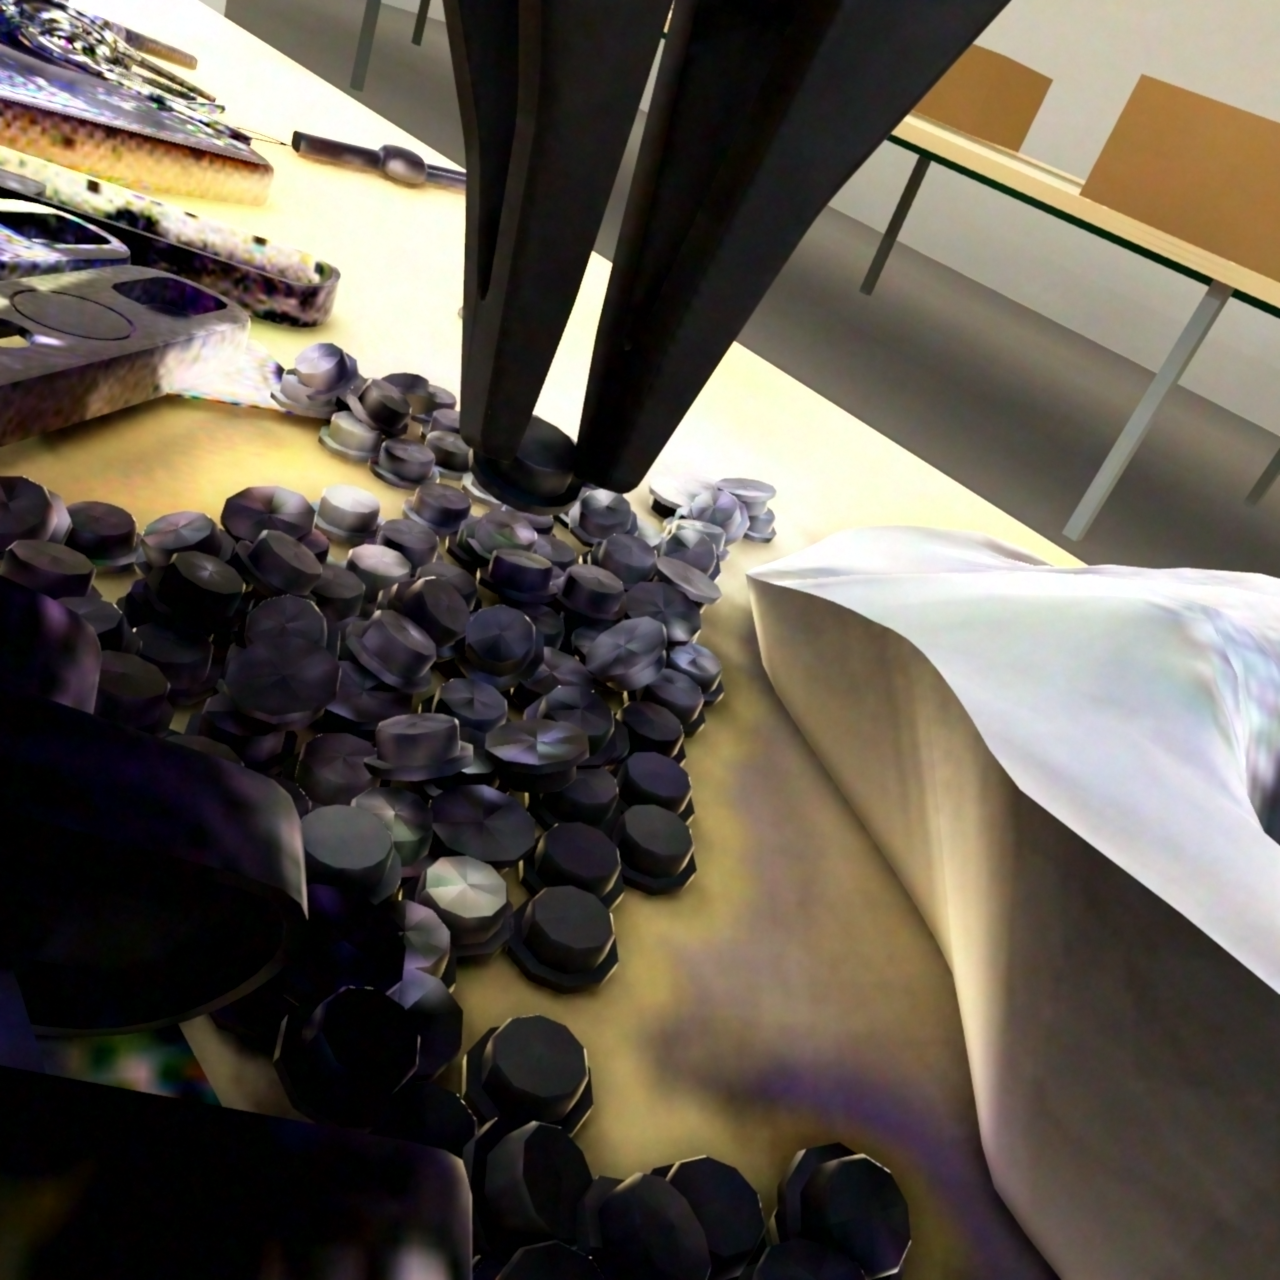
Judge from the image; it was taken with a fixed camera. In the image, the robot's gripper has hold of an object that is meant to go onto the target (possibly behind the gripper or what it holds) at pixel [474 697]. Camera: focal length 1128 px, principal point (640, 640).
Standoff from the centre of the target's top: 35.2 mm
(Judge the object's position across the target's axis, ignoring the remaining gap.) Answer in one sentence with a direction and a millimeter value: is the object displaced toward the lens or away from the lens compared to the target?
It is displaced 6.3 mm toward the lens.
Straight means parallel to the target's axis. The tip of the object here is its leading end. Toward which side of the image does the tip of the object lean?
Left
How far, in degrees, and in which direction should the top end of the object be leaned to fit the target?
6° to the left
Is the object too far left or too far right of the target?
left
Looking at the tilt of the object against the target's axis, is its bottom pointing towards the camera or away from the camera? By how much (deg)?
12° away
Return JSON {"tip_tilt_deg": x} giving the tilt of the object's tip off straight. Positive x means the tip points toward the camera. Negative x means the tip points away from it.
{"tip_tilt_deg": -12}
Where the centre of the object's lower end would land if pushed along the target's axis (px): (446, 717)
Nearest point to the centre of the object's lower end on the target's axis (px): (552, 463)
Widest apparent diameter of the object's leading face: 116 px
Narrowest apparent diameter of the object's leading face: 66 px
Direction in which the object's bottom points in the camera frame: [-0.41, 0.66, 0.63]
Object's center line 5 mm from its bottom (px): (539, 441)
